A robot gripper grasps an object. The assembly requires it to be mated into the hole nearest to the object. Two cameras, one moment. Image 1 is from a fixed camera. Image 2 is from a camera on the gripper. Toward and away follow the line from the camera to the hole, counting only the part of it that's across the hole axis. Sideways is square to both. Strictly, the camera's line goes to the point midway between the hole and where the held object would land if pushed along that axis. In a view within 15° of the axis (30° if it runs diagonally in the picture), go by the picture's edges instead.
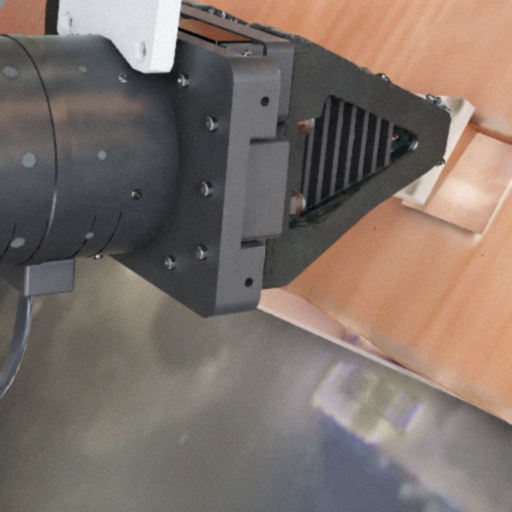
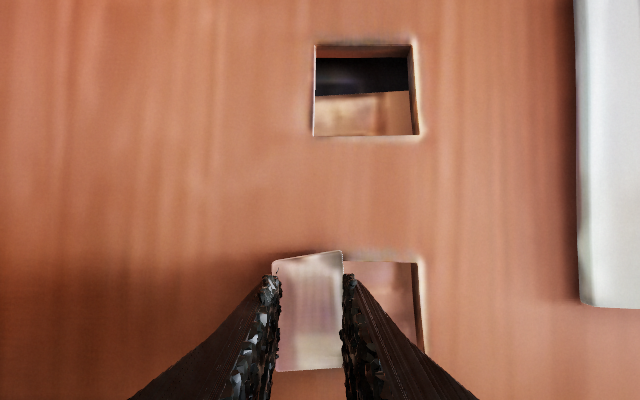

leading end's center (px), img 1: (425, 151)
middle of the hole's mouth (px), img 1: (466, 173)
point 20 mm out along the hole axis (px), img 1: (424, 140)
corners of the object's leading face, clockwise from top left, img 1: (426, 98), (476, 108), (424, 206), (375, 192)
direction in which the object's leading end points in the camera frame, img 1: [0.65, 0.45, 0.61]
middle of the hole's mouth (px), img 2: (365, 308)
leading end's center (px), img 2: (309, 307)
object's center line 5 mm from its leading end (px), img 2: (309, 310)
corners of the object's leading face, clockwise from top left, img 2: (269, 256), (340, 249), (350, 359), (278, 366)
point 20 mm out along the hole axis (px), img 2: (374, 327)
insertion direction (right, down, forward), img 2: [0.01, 0.06, 1.00]
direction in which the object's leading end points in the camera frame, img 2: [-0.01, 0.09, 1.00]
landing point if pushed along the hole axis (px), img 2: (310, 304)
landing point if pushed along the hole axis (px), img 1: (431, 156)
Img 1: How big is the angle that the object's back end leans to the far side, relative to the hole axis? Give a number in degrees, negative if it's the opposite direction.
-1
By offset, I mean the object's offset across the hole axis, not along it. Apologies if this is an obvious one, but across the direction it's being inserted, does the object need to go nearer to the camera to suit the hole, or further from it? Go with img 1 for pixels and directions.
nearer
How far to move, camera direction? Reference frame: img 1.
17.4 mm toward the camera.
